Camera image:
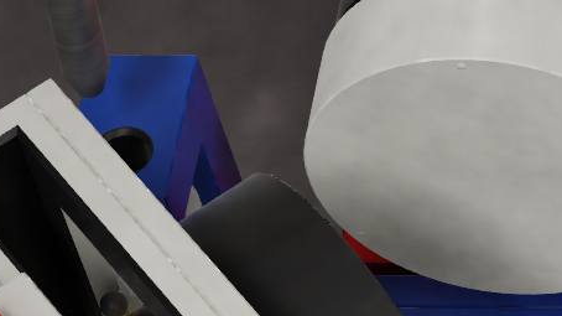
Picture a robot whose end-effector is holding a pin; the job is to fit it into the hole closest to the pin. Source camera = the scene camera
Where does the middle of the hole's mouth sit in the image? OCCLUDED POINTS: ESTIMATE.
[121, 153]

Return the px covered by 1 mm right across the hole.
7.0

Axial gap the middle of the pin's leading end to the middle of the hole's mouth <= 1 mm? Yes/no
No

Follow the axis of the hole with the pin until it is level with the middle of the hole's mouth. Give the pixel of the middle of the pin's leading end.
[110, 140]

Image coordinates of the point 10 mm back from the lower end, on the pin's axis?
[80, 42]

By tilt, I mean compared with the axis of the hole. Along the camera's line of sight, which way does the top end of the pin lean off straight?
Toward the camera

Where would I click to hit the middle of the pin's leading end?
[90, 87]

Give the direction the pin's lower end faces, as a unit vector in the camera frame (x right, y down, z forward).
[0.07, 0.58, 0.81]

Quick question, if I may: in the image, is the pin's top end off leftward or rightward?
It is off 5.1° rightward.

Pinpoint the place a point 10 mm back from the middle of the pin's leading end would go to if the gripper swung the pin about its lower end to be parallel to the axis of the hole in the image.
[73, 42]

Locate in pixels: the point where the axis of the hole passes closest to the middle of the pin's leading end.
[101, 100]

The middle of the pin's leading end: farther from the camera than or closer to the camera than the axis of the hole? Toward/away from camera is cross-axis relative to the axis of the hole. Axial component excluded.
Farther
